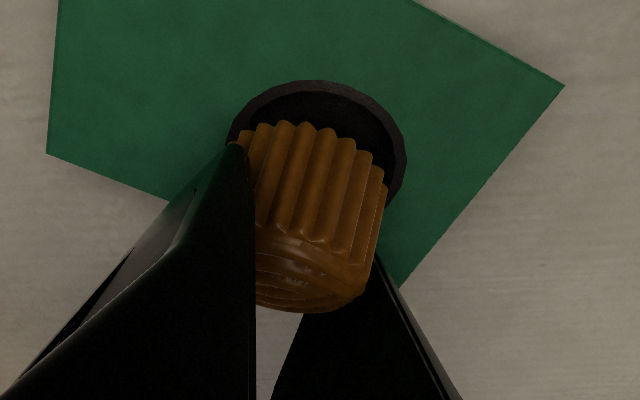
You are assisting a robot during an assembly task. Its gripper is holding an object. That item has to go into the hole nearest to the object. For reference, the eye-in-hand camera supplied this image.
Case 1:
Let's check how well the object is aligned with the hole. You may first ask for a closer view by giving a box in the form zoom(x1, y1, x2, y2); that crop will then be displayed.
zoom(100, 60, 410, 370)
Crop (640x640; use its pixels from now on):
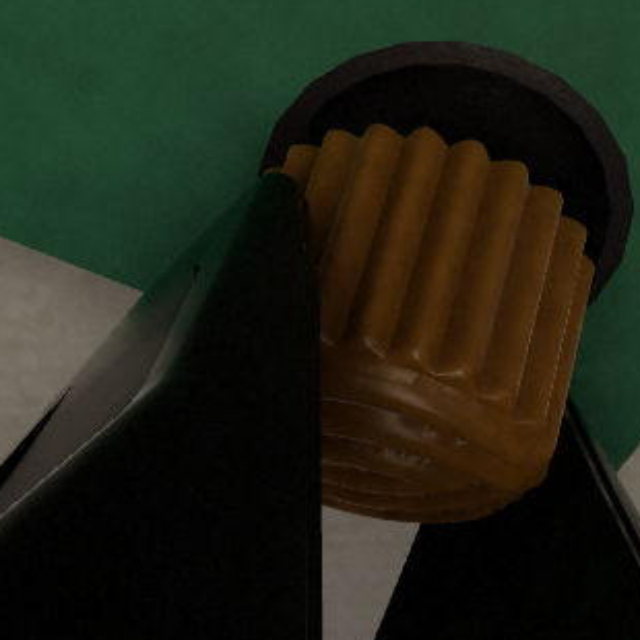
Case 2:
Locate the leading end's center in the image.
[422, 249]
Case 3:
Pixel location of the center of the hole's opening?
[443, 217]
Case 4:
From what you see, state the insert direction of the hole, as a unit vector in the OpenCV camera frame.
[0.05, -0.53, 0.84]
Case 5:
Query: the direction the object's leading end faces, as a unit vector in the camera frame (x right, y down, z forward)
[0.19, -0.75, 0.64]
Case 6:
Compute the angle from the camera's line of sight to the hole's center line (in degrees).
27 degrees
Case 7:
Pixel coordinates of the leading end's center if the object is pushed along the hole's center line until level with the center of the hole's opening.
[427, 218]
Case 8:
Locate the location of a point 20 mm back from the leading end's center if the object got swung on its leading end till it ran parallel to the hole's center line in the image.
[397, 396]
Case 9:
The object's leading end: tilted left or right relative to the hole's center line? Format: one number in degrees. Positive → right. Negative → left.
+6
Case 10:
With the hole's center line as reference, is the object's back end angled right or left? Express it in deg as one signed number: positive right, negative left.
-6
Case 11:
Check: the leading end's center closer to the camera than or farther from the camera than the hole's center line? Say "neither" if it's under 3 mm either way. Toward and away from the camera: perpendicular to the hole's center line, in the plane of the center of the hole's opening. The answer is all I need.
neither
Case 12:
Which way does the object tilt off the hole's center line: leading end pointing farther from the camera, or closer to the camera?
Closer
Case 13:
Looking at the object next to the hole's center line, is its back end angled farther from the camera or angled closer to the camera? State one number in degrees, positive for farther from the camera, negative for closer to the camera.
+18
